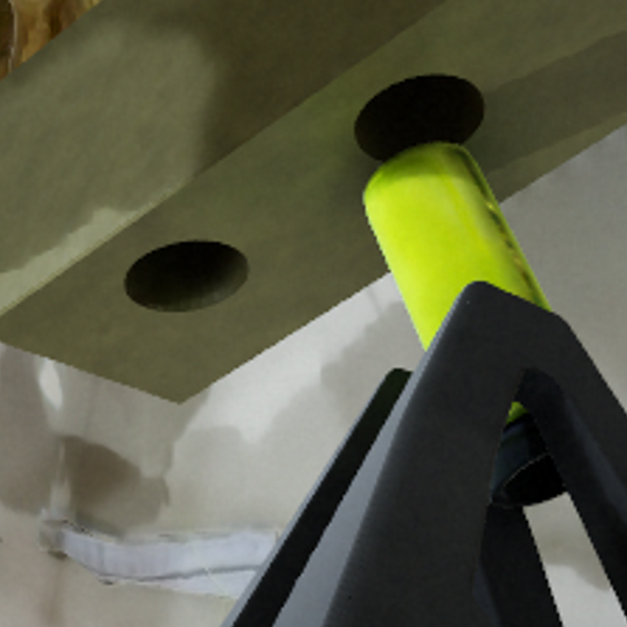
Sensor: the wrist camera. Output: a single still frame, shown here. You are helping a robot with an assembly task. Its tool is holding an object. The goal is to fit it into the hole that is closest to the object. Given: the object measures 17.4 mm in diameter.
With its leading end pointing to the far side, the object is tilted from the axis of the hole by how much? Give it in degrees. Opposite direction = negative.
-2
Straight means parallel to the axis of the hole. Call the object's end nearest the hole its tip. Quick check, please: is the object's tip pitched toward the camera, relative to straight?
Yes
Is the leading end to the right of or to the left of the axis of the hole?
Left
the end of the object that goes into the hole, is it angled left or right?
left
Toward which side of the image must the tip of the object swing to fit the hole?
Right
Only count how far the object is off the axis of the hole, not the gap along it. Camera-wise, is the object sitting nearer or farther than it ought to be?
farther
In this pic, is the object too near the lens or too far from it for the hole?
Too far
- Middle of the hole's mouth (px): (420, 120)
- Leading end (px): (416, 177)
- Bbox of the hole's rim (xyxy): [354, 74, 484, 164]
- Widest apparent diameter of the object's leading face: 118 px
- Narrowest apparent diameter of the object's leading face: 66 px
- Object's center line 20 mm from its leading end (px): (469, 289)
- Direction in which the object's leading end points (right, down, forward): [-0.37, -0.74, 0.56]
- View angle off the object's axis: 56 deg
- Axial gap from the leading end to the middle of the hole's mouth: 2.2 mm
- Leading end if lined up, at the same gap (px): (424, 132)
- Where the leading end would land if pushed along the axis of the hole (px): (413, 165)
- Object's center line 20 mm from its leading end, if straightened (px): (451, 292)
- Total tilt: 7 deg
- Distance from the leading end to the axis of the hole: 9.9 mm
